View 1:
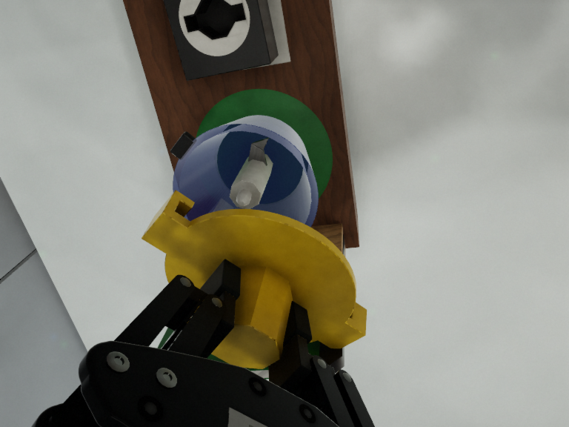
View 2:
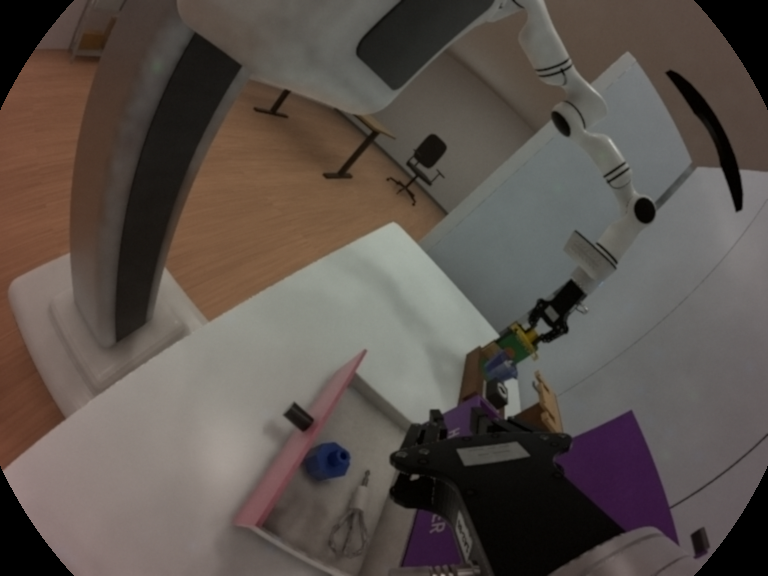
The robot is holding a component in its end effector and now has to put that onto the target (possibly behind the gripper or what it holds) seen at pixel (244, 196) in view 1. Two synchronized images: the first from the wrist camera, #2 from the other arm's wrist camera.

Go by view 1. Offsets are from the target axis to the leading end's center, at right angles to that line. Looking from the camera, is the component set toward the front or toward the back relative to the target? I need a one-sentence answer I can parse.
It is set toward the back.

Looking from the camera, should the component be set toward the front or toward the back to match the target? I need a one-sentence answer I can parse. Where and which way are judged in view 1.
It should be set toward the front.

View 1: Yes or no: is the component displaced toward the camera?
No

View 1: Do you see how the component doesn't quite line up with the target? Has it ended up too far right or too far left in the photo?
It's ended up too far right.

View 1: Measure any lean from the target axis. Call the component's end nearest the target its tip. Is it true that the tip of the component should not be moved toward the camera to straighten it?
Yes
